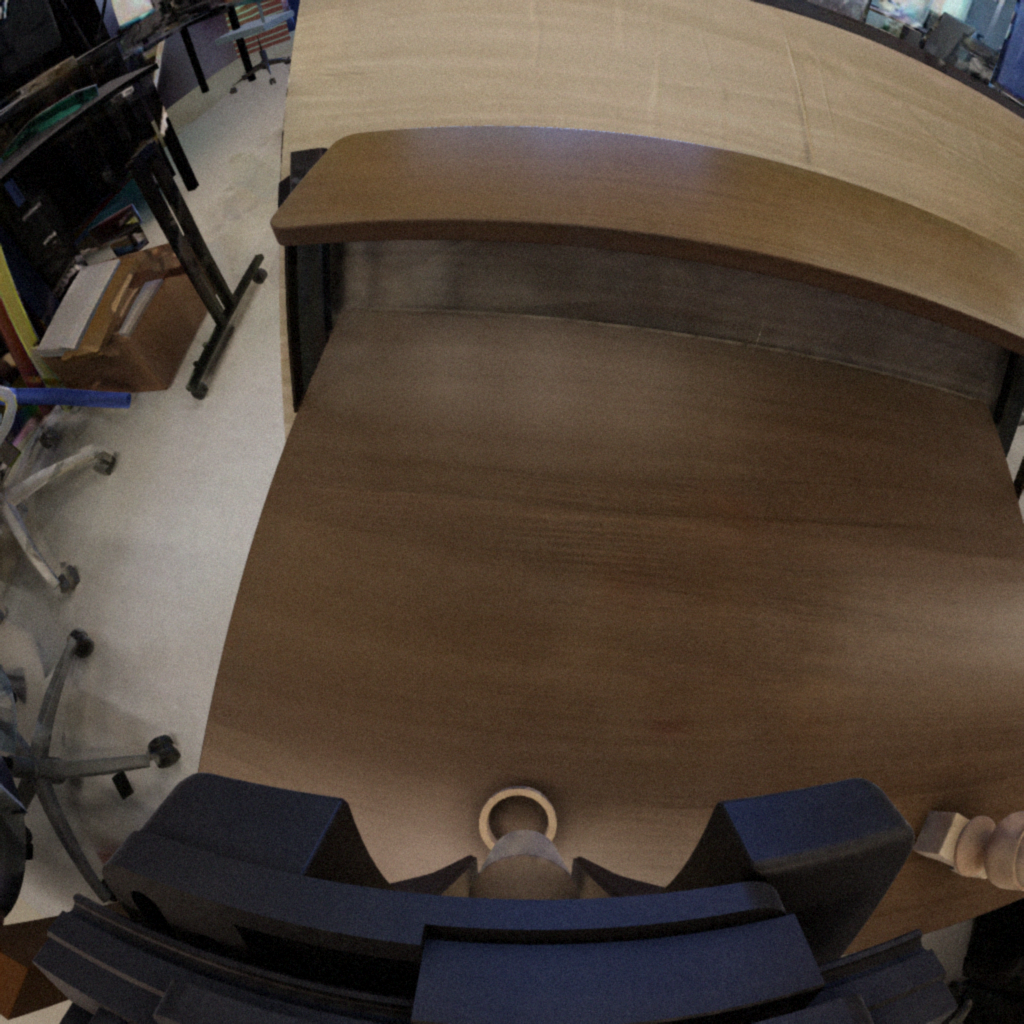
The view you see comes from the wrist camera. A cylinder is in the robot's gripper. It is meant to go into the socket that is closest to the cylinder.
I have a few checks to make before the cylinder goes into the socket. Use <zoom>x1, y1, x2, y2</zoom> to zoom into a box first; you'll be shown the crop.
<zoom>380, 730, 620, 970</zoom>
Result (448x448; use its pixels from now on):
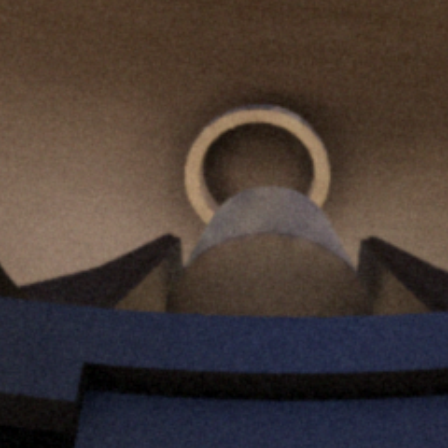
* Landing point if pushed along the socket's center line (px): (272, 201)
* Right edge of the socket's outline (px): (315, 176)
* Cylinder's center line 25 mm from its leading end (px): (269, 263)
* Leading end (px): (269, 246)
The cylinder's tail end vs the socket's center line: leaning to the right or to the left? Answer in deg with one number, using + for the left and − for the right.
-1
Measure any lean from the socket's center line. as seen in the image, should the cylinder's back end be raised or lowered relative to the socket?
it should be lowered.
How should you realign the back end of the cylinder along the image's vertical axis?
Tilt it down
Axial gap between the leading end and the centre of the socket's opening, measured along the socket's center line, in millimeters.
Unclear when looking along the axis: roughly 51 to 81 mm. A look from the side would settle it.
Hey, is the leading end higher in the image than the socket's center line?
No
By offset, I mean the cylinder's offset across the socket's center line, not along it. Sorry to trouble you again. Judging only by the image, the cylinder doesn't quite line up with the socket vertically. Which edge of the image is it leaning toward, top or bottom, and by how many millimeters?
Bottom, 7.6 mm
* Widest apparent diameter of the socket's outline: 117 px
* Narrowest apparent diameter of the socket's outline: 107 px
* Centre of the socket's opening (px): (257, 176)
